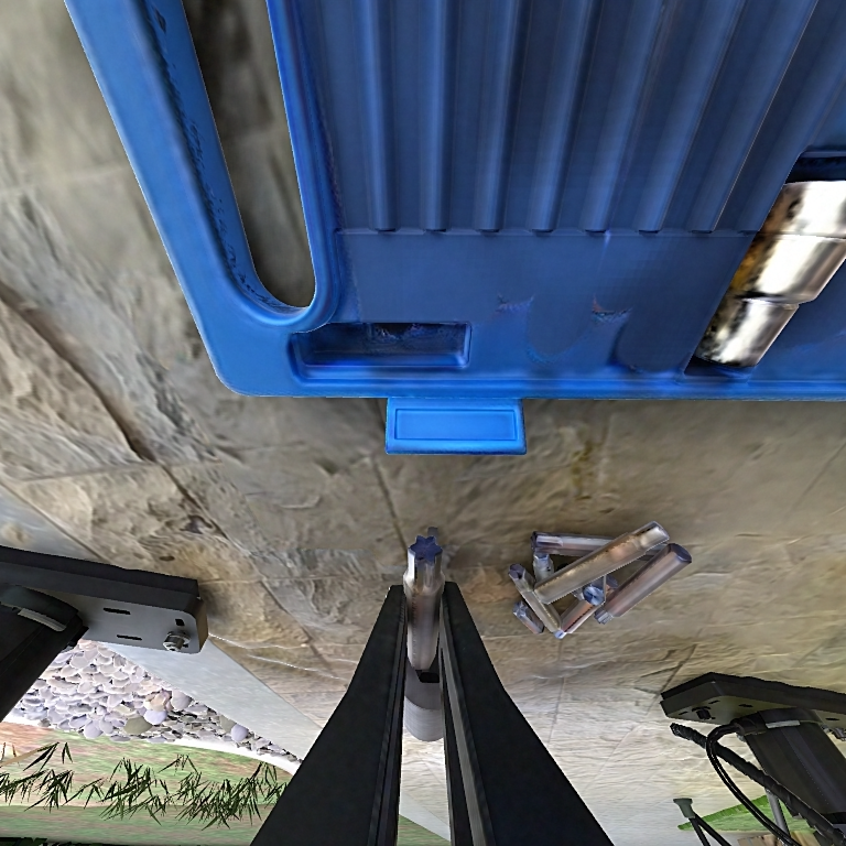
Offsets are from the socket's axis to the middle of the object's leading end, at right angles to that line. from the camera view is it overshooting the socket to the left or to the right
to the left
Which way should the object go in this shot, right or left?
It should go right.
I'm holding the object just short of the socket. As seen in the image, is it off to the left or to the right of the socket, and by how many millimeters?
To the left, 3 mm
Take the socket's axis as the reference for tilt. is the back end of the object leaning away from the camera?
no
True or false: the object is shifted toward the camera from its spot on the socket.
False
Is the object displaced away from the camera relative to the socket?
Yes
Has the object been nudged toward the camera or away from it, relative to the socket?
Away from it
